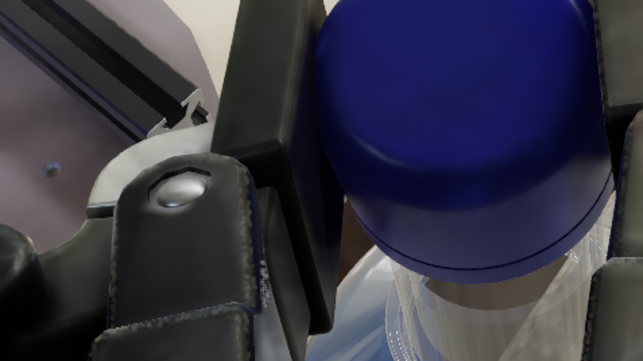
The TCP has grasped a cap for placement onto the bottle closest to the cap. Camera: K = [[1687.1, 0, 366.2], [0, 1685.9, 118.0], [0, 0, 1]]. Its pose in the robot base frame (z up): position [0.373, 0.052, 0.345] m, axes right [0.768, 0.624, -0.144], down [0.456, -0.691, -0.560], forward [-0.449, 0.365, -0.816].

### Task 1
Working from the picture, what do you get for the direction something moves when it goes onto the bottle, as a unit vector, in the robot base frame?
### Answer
[0.00, 0.00, -1.00]
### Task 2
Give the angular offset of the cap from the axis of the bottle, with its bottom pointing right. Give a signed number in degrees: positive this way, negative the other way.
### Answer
3
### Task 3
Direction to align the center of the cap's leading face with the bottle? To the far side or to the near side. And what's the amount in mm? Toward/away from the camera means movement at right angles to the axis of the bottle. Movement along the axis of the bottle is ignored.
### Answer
0.3 mm to the near side
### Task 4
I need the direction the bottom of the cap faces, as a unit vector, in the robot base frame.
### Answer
[-0.03, 0.10, -0.99]
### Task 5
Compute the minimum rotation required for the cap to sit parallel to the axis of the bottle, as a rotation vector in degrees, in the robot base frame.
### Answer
[-6, -2, 0]
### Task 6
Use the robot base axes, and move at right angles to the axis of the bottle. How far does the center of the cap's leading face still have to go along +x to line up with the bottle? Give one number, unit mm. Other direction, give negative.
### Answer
0.4
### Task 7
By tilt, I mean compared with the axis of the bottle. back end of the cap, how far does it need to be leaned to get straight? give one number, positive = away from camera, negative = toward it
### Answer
+5°
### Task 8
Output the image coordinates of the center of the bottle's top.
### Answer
(493,226)
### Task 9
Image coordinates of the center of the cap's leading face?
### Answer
(479,158)
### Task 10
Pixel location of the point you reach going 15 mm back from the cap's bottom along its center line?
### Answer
(461,91)
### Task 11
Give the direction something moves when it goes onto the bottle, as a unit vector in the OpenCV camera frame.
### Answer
[0.14, 0.56, 0.82]
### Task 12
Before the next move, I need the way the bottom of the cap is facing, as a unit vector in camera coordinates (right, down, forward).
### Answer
[0.18, 0.47, 0.86]
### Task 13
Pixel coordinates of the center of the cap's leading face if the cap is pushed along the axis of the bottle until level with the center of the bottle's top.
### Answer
(490,225)
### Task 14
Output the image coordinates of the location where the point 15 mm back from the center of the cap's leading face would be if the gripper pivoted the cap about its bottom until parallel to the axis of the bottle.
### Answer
(466,78)
